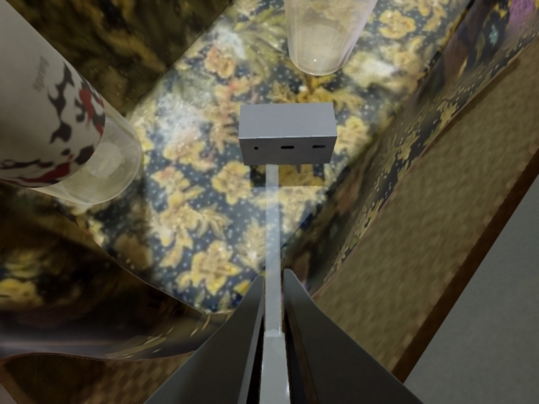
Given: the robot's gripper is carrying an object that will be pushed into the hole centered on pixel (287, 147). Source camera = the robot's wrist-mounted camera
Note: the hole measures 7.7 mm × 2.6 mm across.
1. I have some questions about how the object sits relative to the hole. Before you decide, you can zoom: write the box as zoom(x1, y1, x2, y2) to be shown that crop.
zoom(220, 120, 320, 220)
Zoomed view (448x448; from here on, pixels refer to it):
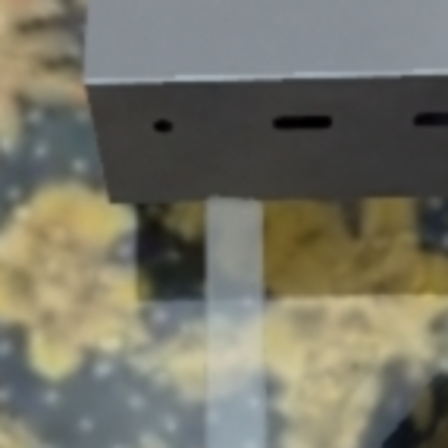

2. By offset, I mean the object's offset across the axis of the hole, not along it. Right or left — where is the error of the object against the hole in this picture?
Left

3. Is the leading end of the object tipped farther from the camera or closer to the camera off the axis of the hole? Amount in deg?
0°

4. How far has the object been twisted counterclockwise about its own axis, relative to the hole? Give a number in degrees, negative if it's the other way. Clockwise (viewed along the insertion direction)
-11

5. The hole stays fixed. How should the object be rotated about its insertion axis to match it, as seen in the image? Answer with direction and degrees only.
counterclockwise 11 degrees
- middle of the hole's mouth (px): (302, 122)
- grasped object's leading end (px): (234, 200)
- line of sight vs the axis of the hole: 51°

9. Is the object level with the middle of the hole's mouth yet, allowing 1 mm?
no
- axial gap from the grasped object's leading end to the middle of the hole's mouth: 11.9 mm
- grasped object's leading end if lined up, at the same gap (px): (306, 199)
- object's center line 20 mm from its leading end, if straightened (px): (235, 342)
